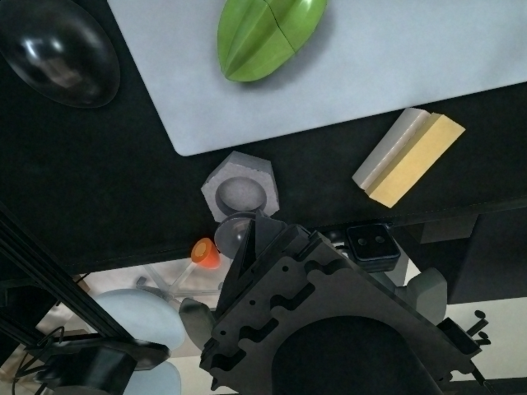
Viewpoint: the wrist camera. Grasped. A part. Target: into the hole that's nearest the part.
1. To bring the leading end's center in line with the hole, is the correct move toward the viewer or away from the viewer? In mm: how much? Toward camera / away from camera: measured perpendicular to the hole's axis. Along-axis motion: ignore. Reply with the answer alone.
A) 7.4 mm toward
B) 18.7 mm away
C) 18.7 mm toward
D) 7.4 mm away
C
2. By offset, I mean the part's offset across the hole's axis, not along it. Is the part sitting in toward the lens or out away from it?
out
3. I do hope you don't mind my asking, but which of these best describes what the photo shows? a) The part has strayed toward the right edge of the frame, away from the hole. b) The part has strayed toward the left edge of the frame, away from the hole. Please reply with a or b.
a
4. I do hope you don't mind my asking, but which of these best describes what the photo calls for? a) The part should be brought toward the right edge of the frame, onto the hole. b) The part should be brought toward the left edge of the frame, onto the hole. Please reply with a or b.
b
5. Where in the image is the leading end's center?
[247, 222]
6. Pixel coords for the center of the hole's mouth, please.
[241, 199]
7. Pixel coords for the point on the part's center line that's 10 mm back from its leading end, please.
[246, 229]
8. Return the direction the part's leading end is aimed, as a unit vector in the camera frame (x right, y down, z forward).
[0.03, -0.53, 0.85]
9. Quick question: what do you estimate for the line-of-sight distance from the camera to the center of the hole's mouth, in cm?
18.9 cm
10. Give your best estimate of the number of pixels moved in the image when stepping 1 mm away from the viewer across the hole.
0.9
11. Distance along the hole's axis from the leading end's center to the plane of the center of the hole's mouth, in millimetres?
7.8 mm
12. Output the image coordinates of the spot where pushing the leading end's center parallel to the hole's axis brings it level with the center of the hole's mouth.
[248, 217]
